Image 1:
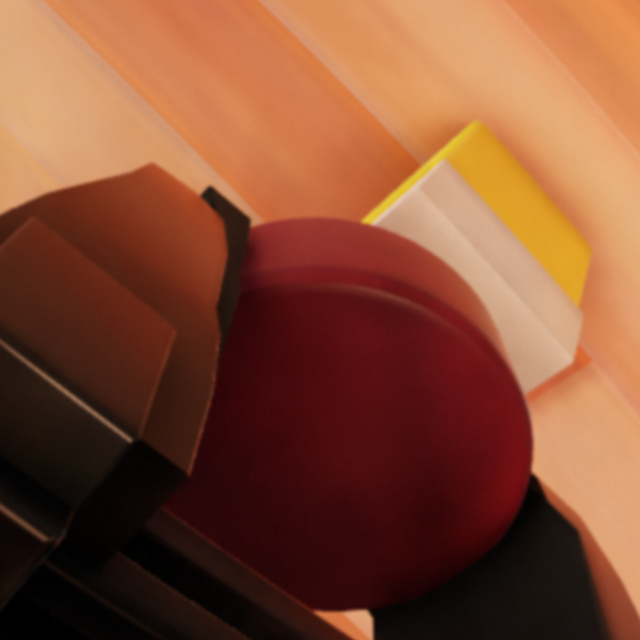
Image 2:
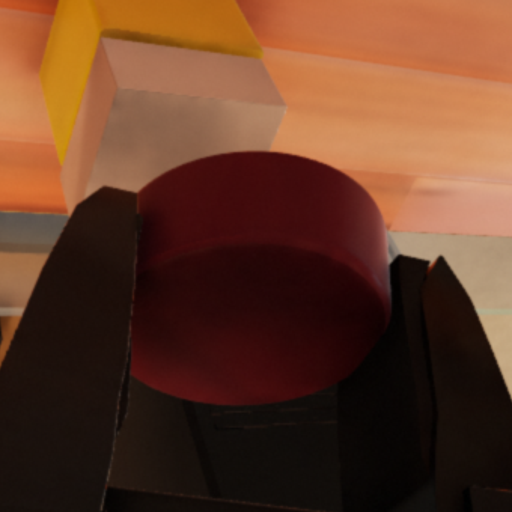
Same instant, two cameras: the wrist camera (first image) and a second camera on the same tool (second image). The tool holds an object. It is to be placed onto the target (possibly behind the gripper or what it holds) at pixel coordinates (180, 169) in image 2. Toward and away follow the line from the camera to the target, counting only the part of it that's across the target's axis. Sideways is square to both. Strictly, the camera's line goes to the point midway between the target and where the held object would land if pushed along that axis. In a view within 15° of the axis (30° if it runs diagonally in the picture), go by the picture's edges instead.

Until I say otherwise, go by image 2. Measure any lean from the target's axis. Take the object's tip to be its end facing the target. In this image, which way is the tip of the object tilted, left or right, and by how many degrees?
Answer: Right, 16.6 degrees

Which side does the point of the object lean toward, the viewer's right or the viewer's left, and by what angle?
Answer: The viewer's right, 16.6°

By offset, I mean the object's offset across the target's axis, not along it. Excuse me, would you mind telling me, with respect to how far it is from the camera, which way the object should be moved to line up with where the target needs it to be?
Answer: Nearer the camera

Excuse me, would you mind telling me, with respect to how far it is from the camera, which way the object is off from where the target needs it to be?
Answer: Too far from the camera

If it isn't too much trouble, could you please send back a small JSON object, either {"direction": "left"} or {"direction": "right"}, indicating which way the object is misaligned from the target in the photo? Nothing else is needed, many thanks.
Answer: {"direction": "right"}

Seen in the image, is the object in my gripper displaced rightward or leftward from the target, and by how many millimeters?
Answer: Rightward, 6 mm
